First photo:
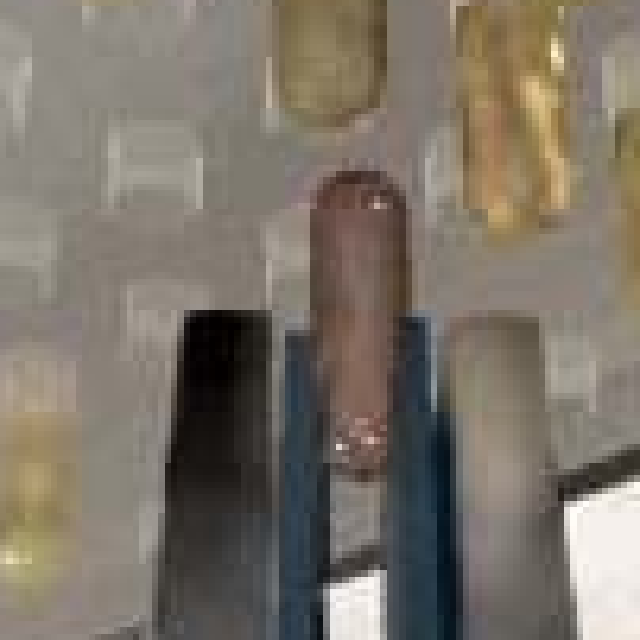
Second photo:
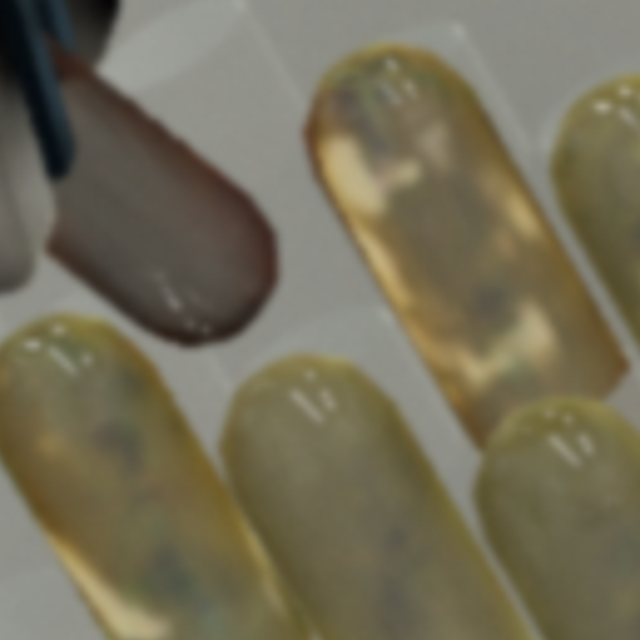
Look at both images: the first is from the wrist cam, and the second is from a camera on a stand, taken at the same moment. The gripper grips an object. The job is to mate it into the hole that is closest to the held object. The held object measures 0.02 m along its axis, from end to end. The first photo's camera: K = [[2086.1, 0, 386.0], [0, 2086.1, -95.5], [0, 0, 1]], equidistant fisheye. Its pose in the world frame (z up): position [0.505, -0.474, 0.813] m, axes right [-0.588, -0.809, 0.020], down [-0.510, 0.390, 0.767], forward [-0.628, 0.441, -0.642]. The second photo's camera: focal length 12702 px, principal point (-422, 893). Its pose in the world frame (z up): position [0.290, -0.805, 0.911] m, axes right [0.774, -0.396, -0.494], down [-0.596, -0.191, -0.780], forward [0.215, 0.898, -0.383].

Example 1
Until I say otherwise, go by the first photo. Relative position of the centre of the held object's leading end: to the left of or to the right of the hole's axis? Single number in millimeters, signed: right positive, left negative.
3
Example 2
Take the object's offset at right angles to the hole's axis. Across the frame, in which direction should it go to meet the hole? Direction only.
left
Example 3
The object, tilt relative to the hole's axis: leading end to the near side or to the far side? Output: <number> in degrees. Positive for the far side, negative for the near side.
-21
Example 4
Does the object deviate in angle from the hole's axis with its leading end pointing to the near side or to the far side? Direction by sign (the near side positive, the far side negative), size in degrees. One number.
21
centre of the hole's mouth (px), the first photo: (318, 122)
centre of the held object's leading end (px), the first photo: (359, 168)
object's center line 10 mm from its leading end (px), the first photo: (360, 328)
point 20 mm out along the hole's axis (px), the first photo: (318, 408)
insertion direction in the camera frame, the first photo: [-0.02, -0.77, 0.64]
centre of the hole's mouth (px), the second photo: (312, 359)
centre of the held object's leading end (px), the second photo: (259, 314)
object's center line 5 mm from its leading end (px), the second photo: (151, 227)
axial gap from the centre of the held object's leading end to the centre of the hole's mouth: 3 mm
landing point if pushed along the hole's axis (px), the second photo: (306, 393)
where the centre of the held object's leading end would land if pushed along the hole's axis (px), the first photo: (358, 122)
